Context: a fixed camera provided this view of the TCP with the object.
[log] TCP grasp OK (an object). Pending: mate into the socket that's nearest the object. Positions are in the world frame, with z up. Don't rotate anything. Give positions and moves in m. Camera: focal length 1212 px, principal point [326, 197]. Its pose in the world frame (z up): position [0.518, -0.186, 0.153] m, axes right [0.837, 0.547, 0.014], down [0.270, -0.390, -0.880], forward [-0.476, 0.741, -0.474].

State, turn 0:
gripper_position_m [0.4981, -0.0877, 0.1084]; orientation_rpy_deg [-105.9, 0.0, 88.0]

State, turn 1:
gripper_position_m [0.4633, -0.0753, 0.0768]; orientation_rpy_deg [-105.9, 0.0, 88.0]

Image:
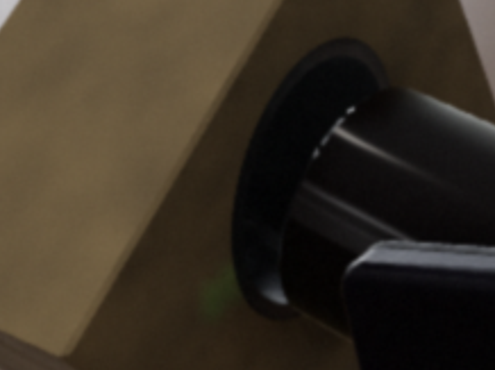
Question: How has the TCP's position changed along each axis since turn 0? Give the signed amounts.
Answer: [-0.0348, 0.0124, -0.0316]
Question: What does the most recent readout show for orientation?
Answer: [-105.9, 0.0, 88.0]
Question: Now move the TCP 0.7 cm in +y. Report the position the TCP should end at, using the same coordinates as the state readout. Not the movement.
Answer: [0.4633, -0.0683, 0.0768]
